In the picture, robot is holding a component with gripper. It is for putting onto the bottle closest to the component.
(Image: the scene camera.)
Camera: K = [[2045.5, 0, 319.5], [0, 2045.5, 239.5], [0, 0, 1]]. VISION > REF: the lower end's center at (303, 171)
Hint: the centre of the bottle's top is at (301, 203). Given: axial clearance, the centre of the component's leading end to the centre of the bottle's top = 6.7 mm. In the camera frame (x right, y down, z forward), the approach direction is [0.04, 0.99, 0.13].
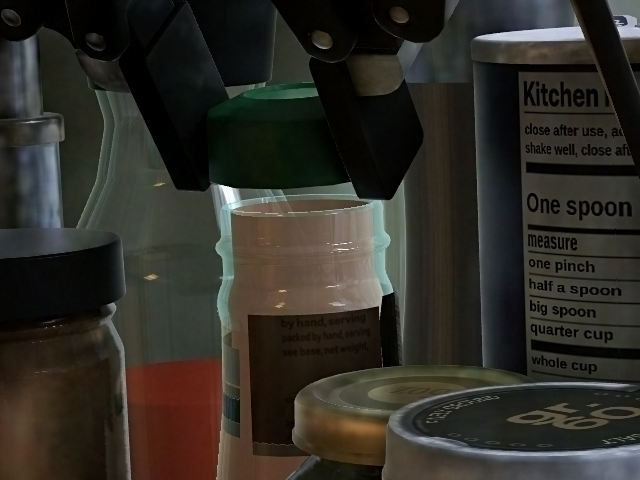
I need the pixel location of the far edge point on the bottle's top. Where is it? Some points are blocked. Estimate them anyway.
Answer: (300, 193)

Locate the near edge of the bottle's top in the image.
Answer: (301, 213)

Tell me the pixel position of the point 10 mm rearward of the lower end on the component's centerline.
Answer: (299, 125)

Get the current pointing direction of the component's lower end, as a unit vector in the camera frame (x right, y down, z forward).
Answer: [0.08, 0.98, 0.21]

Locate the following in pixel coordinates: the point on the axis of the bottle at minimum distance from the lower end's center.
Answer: (299, 172)

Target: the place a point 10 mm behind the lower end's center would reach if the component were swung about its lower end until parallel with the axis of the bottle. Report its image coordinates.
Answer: (301, 124)

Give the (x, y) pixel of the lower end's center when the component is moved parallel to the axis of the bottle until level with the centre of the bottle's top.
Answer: (304, 201)

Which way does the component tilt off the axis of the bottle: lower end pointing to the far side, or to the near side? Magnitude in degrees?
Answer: Far side, 4 deg

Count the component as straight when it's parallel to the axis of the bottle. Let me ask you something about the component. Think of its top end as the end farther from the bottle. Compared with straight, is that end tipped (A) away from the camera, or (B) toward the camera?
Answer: B

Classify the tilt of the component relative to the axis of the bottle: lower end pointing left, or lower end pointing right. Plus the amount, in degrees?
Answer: Right, 2 deg

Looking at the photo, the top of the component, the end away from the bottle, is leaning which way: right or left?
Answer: left

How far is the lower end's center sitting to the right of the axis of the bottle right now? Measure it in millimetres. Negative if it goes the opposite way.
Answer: +0.7
